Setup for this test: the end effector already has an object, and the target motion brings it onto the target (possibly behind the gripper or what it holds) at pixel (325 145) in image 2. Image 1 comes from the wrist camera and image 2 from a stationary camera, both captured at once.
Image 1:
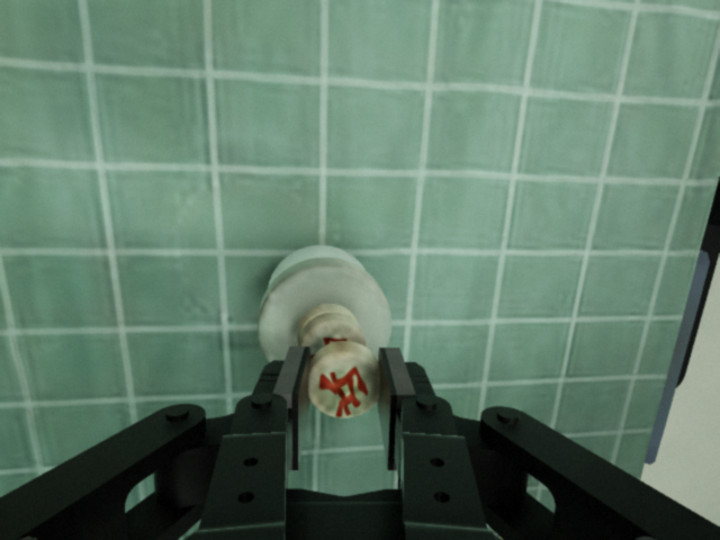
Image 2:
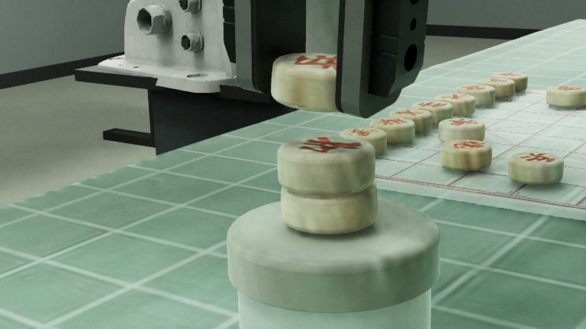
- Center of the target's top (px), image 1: x=333, y=352
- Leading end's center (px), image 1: x=344, y=371
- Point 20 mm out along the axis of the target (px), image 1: x=339, y=381
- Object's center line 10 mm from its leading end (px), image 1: x=344, y=387
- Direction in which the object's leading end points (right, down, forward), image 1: [-0.03, -0.30, 0.95]
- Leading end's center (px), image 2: x=319, y=100
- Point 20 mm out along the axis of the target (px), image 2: x=324, y=68
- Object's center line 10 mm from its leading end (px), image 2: x=322, y=62
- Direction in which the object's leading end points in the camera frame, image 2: [-0.07, 0.94, 0.32]
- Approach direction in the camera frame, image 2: [0.03, 0.96, 0.26]
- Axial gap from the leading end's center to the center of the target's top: 11.3 mm
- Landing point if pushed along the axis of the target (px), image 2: x=320, y=143
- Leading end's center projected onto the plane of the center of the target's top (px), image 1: x=340, y=356
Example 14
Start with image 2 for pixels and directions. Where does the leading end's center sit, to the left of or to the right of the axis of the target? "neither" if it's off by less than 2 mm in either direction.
neither
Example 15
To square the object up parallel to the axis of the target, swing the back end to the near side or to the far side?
Far side
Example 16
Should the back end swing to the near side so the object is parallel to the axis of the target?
No
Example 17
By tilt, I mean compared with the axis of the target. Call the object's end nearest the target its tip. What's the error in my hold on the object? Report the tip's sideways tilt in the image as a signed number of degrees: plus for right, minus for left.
-6°
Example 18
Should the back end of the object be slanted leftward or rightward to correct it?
It should be slanted leftward.
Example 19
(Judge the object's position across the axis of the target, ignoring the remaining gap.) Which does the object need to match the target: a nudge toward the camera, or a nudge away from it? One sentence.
It needs a nudge toward the camera.
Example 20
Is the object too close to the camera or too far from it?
Too far
